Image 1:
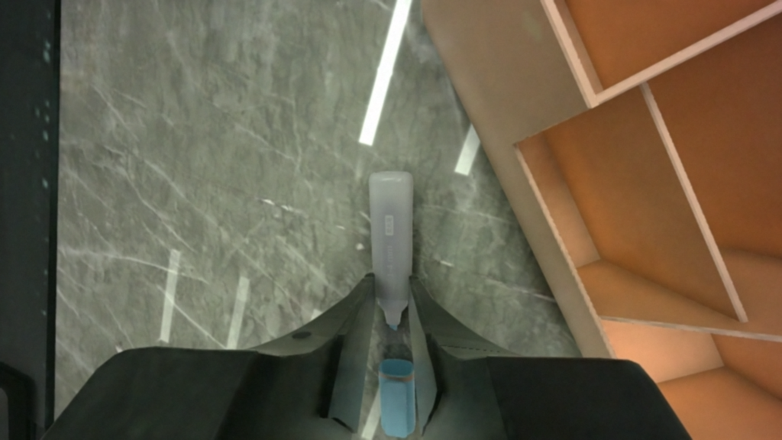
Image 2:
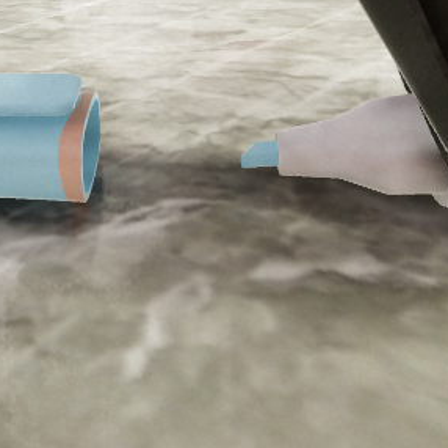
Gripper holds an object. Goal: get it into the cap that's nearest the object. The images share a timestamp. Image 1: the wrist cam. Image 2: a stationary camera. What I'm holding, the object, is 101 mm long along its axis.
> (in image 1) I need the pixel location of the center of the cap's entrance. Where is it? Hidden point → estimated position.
(396, 367)

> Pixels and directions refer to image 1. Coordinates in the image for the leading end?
(394, 329)

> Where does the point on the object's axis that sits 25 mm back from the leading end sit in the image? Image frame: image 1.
(394, 296)

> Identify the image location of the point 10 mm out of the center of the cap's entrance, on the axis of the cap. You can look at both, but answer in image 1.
(395, 353)

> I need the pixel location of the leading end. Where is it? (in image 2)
(240, 158)

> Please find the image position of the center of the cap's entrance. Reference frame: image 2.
(91, 144)

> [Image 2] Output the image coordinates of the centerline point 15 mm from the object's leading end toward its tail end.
(337, 150)

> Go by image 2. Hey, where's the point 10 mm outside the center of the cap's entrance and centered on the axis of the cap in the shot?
(148, 146)

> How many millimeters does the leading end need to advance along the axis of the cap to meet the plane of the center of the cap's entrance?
25.7 mm

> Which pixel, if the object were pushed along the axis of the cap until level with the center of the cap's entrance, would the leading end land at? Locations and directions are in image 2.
(93, 153)

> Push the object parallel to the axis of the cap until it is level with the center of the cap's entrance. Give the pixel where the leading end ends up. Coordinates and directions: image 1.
(396, 364)

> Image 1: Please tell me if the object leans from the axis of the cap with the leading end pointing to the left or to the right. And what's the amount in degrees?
left, 1.1°

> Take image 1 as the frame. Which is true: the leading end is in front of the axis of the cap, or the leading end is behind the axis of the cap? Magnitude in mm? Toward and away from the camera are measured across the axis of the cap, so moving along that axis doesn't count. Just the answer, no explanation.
behind, 2.3 mm

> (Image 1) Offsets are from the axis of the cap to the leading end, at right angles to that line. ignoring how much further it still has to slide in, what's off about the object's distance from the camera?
it's too far

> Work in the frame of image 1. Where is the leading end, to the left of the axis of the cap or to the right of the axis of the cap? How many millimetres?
left, 0.2 mm

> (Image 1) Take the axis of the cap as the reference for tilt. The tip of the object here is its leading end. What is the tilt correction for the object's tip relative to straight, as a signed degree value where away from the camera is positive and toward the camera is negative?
-9.6°

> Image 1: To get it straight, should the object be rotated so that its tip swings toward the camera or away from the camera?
Toward the camera

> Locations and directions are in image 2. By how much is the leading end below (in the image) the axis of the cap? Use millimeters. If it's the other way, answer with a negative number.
1.6

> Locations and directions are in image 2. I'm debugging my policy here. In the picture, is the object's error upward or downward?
Downward
